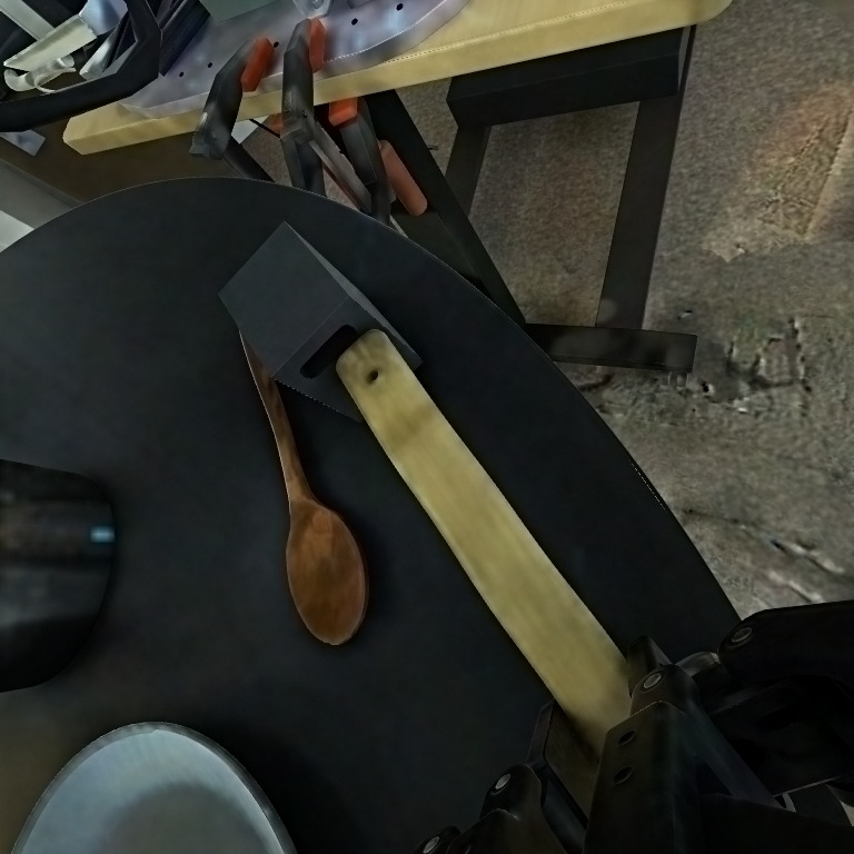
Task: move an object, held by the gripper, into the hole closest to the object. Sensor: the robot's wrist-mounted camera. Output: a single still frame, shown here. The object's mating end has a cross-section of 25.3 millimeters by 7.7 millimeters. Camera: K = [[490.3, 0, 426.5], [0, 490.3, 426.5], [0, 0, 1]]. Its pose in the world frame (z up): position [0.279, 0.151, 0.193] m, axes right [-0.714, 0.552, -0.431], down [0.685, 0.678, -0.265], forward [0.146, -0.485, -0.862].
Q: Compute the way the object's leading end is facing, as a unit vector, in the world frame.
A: [-0.06, -1.00, 0.00]
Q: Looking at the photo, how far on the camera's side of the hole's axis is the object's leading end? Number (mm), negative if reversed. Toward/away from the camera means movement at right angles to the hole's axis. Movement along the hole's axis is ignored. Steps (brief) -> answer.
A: Leading end at (356, 345), hole at (328, 352)
Gap along the axis ≈ 2.5 mm
Pushed straight in, it lands at (353, 341)
Its miss has a component of 6.6 px away from the camera
Scale that way ≈ 1.73 px/mm
Offset = 6.6 / 1.73 = 3.8 mm
Answer: -3.8
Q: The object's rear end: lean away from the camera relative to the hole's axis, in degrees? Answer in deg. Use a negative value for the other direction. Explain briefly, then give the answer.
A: Leading end at (356, 345)
50 mm back along its center line: (418, 435)
If it were straight, that would be at (424, 430)
The difference has a component of 0.6 px away from the camera
At about 1.37 px/mm, that's 0.6 / 1.37 = 0.4 mm
Its rear end leans asin(0.4 / 50) = 0° that way
Answer: 0
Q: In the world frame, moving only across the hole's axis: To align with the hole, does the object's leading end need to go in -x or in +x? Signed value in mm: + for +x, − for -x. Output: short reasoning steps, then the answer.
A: Move right ≈ -10.4 mm, along [-0.98, 0.00, -0.21]
Move away from the camera ≈ -3.8 mm, along [0.21, 0.00, -0.98]
x: -10.4 × -0.98 + -3.8 × 0.21 = 9.4 mm
Answer: 9.4
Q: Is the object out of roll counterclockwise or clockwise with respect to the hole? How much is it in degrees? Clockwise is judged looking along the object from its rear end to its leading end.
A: clockwise, 1°
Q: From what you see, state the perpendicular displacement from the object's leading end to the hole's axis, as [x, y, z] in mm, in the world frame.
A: [9.3, 0.0, 5.9]
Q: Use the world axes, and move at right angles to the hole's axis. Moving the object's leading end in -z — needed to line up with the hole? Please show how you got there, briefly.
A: Move right ≈ -10.4 mm, along [-0.98, 0.00, -0.21]
Move away from the camera ≈ -3.8 mm, along [0.21, 0.00, -0.98]
z: -10.4 × -0.21 + -3.8 × -0.98 = 5.9 mm
Answer: no
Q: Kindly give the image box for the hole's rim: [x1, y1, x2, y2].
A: [300, 324, 356, 378]
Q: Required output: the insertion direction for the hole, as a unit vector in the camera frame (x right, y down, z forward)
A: [-0.55, -0.68, 0.48]
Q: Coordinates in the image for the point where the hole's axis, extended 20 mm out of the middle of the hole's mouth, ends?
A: (352, 384)
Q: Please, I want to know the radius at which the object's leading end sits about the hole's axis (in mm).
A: 11.0 mm
